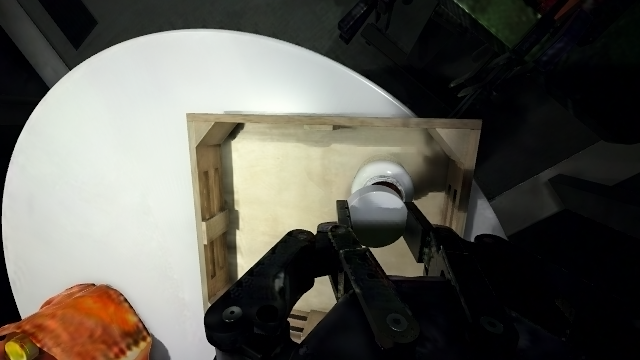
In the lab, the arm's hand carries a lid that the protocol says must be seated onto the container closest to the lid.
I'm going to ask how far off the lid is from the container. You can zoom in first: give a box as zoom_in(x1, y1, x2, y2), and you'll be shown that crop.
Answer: zoom_in(310, 150, 440, 280)
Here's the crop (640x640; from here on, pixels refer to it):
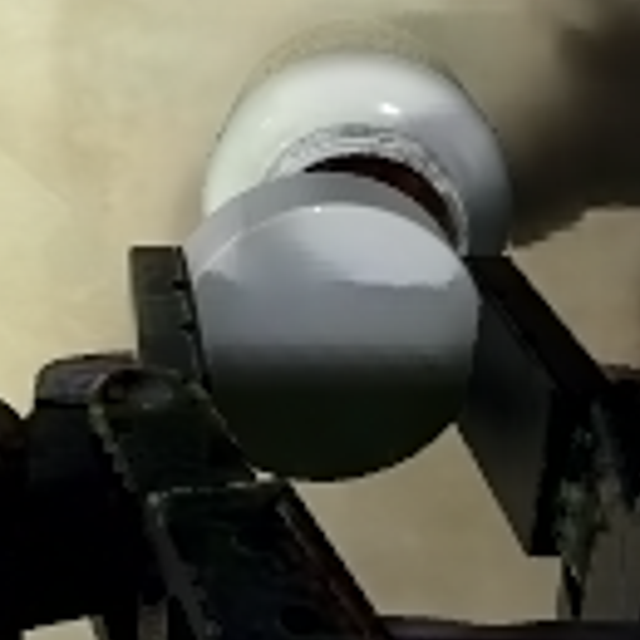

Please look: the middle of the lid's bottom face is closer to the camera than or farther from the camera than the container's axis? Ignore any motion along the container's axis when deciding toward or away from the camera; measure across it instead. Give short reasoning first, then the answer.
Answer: Leading end at [313, 310], container at [356, 245]
Gap along the axis ≈ 42.6 mm
Pushed straight on, it lands at [315, 223]
Its miss has a component of 21.7 px closer to the camera
Scale that way ≈ 5.76 px/mm
Offset = 21.7 / 5.76 = 3.8 mm
Answer: closer

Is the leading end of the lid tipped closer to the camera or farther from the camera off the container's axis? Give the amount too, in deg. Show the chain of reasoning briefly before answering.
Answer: Leading end at [313, 310]
10 mm back along its center line: [327, 345]
If it were straight, that would be at [312, 336]
The difference has a component of 9.1 px farther from the camera
At about 7.45 px/mm, that's 9.1 / 7.45 = 1.2 mm
Its back end leans asin(1.2 / 10) = 7° that way, so its leading end points closer to the camera
Answer: closer, 7°
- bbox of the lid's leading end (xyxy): [164, 170, 462, 439]
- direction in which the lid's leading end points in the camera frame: [0.02, -0.32, 0.95]
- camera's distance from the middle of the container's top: 21.3 cm
